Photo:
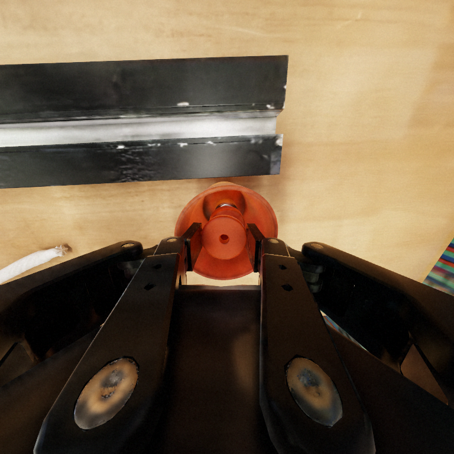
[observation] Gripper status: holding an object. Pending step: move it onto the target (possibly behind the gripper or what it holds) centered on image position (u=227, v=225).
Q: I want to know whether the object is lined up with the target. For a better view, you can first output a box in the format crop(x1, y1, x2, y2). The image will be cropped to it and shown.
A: crop(180, 170, 280, 270)
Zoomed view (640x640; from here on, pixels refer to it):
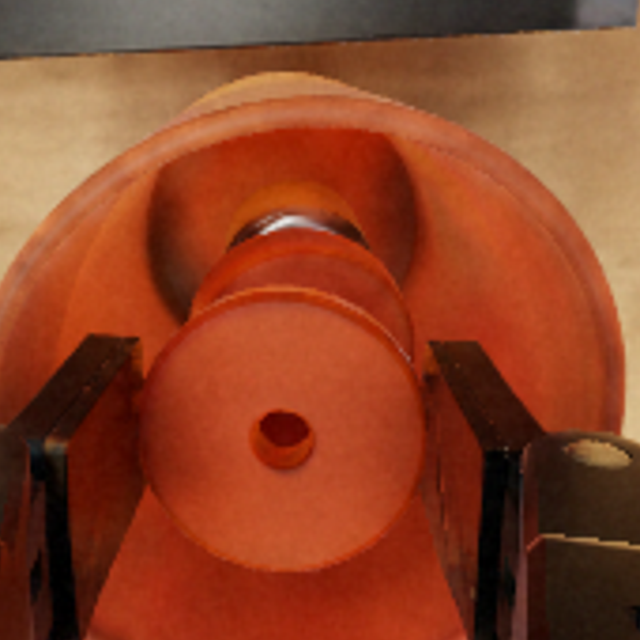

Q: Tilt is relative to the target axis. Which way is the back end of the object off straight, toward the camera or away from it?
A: Toward the camera, by 7°.

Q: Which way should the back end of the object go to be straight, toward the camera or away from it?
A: Away from the camera, by 7°.

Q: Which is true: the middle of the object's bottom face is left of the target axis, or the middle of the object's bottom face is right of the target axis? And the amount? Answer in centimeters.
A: left, 0.36 cm

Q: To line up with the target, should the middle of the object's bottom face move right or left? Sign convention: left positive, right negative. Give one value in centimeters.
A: -0.36

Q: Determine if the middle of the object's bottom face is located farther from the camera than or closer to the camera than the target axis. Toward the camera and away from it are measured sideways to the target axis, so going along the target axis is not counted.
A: closer

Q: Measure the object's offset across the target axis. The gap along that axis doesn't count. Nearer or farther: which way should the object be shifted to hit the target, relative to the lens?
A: Farther

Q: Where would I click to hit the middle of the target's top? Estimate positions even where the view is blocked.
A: (304, 356)

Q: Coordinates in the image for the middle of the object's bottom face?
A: (285, 419)

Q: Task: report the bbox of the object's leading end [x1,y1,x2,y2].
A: [148, 284, 422, 544]

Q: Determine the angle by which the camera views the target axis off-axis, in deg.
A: 23°

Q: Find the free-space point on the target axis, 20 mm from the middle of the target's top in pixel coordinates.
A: (311, 410)

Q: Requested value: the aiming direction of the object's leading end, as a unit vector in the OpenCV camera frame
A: [0.00, -0.28, 0.96]

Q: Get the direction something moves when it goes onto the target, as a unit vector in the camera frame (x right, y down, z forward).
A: [-0.05, -0.39, 0.92]

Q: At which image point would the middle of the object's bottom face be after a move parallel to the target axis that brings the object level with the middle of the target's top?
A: (280, 345)
